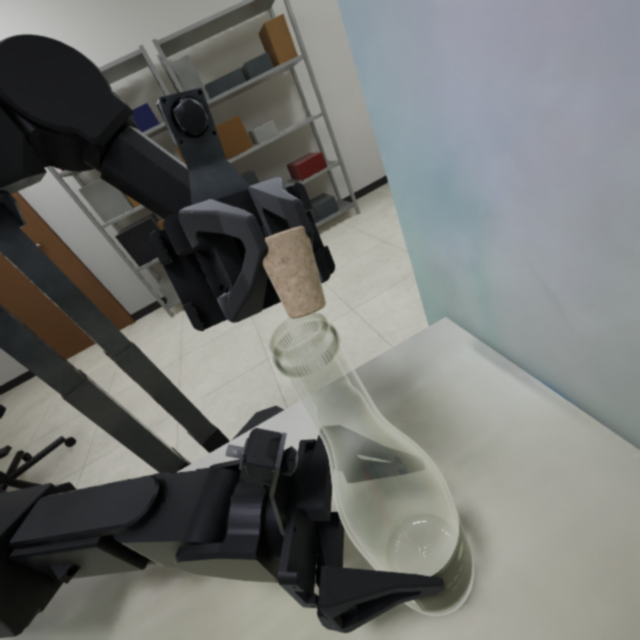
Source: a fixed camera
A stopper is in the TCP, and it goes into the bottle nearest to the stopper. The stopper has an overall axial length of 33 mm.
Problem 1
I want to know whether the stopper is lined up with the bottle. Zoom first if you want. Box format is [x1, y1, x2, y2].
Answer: [230, 200, 430, 400]
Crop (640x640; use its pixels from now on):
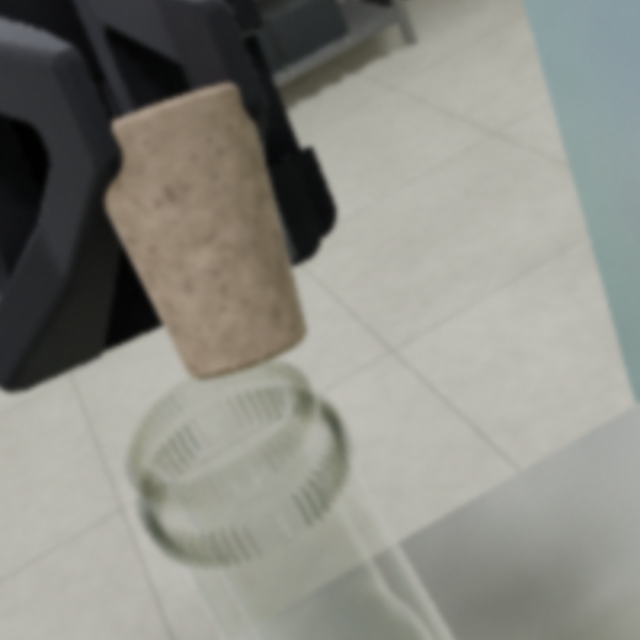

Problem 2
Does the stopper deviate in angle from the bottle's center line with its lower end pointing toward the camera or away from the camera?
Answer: Toward

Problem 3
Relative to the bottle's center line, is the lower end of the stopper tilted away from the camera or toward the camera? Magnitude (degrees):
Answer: Toward, 20.9°

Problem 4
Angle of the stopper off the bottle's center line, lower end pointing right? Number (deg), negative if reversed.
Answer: -7.9

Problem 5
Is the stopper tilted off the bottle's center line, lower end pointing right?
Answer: No
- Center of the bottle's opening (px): (212, 417)
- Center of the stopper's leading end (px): (249, 357)
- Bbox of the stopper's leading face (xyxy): [190, 334, 310, 382]
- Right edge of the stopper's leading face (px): (309, 335)
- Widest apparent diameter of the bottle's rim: 161 px
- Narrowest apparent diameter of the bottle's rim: 86 px
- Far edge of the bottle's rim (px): (194, 381)
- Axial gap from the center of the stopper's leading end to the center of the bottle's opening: 6 mm
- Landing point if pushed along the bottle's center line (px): (269, 394)
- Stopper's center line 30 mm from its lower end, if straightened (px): (147, 160)
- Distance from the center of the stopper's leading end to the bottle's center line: 8 mm
